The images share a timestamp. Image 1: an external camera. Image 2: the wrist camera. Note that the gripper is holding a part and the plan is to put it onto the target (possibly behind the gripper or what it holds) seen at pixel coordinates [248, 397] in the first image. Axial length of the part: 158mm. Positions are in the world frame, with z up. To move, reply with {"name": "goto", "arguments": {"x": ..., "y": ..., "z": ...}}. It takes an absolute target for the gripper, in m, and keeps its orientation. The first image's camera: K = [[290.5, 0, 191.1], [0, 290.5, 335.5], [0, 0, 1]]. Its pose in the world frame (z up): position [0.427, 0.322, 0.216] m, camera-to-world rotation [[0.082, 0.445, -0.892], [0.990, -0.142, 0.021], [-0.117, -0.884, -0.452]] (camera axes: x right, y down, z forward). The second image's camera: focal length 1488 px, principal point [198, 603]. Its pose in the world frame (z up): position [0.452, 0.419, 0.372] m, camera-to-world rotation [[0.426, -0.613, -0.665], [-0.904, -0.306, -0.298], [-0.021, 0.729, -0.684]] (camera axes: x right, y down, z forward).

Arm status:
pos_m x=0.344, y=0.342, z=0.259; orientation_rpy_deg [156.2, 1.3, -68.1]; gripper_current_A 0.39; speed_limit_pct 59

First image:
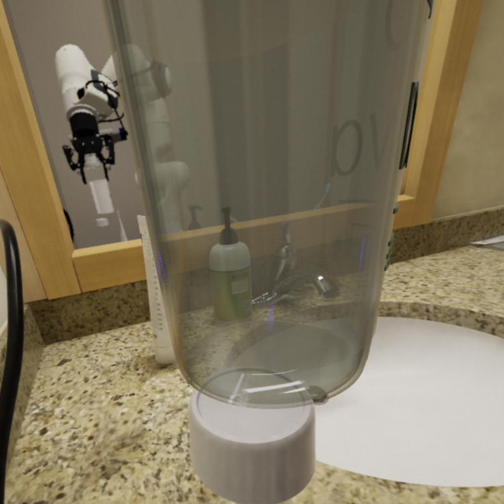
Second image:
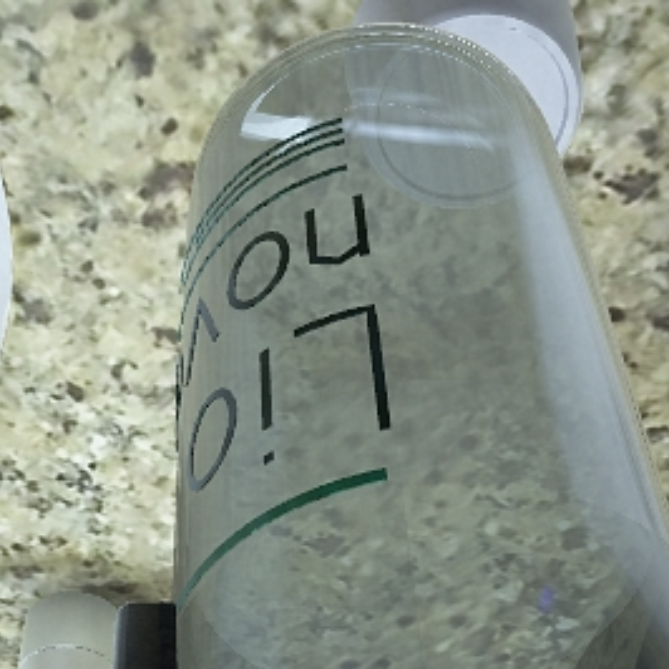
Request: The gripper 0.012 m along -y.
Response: {"name": "goto", "arguments": {"x": 0.344, "y": 0.330, "z": 0.259}}
